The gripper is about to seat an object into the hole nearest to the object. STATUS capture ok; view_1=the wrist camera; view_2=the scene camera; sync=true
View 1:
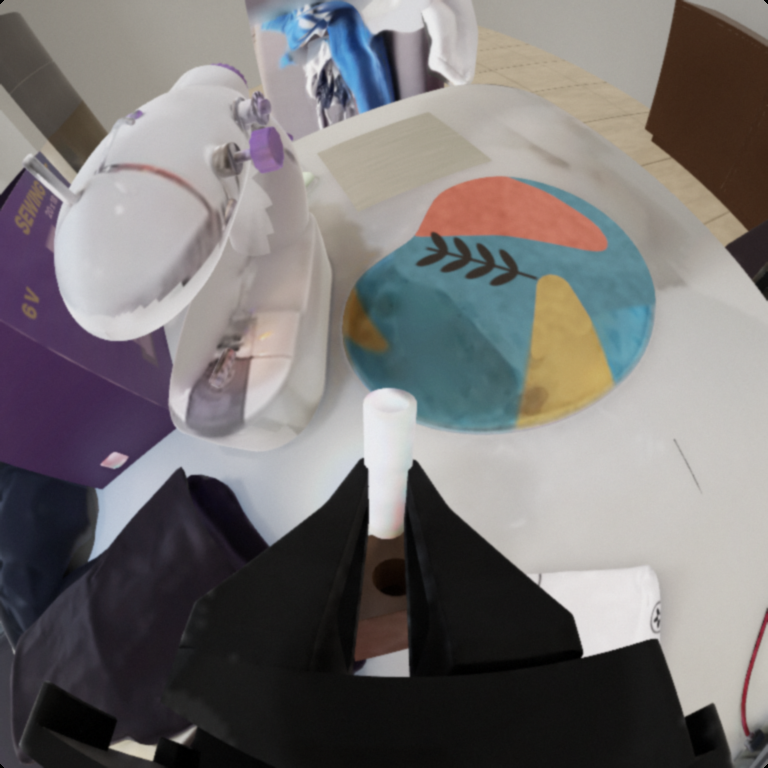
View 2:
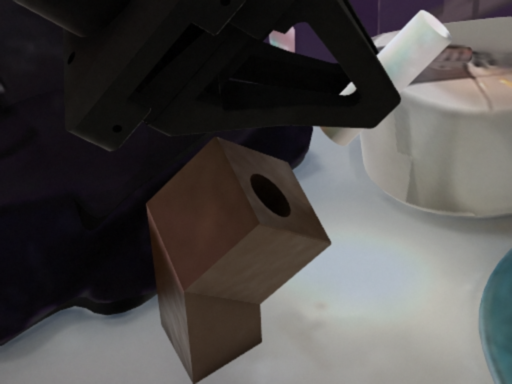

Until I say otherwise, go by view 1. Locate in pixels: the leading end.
[386, 523]

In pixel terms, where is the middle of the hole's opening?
[396, 576]

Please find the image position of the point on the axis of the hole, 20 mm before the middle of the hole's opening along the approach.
[396, 545]

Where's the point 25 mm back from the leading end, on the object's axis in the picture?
[388, 471]

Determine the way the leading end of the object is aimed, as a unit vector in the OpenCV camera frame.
[-0.02, 0.87, 0.50]

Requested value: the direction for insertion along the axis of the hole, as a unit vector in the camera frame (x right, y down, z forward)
[0.01, 0.91, 0.42]

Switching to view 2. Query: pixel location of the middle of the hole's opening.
[270, 195]

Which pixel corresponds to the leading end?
[332, 131]

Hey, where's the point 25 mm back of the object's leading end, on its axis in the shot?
[382, 80]

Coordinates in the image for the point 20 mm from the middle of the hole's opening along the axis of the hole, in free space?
[310, 159]

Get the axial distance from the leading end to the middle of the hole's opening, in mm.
31.3

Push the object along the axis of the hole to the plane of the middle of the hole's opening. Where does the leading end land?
[269, 188]

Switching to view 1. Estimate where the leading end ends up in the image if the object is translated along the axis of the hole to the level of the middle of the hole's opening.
[386, 575]

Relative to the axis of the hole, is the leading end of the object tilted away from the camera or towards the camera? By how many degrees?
5° away
